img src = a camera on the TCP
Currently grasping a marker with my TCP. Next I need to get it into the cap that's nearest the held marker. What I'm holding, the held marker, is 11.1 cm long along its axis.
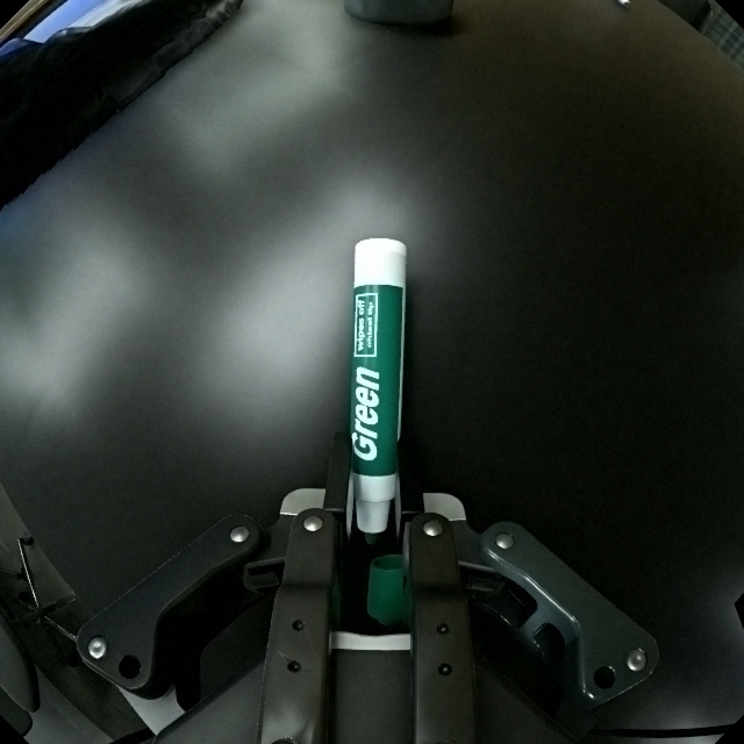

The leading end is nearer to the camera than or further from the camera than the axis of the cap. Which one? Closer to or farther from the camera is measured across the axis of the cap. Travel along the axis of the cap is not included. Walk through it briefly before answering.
Leading end at (371, 543), cap at (391, 561)
Gap along the axis ≈ 7.0 mm
Pushed straight in, it lands at (372, 559)
Its miss has a component of 3.8 px further from the camera
Scale that way ≈ 1.01 px/mm
Offset = 3.8 / 1.01 = 3.8 mm
So: Further

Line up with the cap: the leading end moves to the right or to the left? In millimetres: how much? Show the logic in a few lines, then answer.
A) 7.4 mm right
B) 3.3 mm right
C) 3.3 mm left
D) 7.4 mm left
Leading end at (371, 543), cap at (391, 561)
Gap along the axis ≈ 7.0 mm
Pushed straight in, it lands at (372, 559)
Its miss has a component of 19.3 px to the left
Scale that way ≈ 2.61 px/mm
Offset = 19.3 / 2.61 = 7.4 mm
So: A

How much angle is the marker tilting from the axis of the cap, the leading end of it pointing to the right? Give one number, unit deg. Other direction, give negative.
-4

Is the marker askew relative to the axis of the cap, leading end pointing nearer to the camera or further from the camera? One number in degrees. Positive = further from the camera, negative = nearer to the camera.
8

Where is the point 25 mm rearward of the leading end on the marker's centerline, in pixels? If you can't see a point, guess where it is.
(373, 483)

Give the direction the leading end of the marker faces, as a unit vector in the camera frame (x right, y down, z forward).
[-0.03, 1.00, 0.01]
